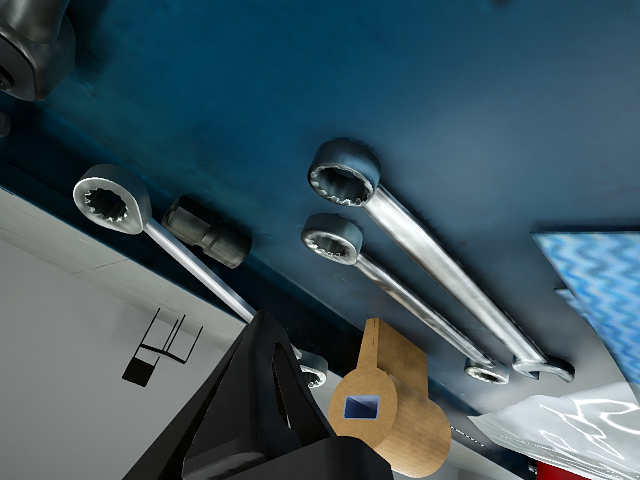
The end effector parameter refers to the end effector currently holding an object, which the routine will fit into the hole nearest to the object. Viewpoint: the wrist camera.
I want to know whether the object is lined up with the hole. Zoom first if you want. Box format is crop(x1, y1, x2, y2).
crop(260, 320, 400, 460)
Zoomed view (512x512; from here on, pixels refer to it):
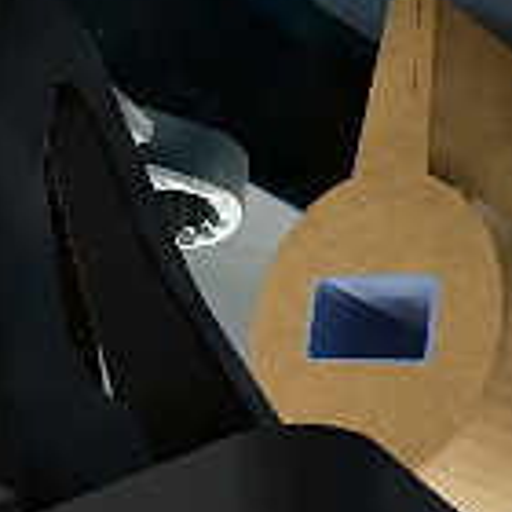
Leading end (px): [214, 217]
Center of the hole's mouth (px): [369, 318]
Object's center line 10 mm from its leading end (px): [169, 178]
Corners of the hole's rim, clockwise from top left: [318, 279], [433, 277], [425, 360], [307, 357]
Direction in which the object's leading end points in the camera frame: [0.54, 0.65, 0.54]
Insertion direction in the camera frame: [0.64, 0.53, 0.56]
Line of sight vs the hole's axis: 39°
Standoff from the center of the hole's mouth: 35 mm
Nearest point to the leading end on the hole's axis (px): [203, 232]
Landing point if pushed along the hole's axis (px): [379, 305]
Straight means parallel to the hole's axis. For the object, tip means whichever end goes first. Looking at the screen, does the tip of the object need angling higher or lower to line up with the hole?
Higher
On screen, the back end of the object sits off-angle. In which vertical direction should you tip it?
Down
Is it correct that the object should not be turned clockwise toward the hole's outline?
No
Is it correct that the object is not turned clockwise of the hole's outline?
Yes
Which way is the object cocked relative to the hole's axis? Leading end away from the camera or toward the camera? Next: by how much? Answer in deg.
2° away
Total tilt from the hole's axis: 9°
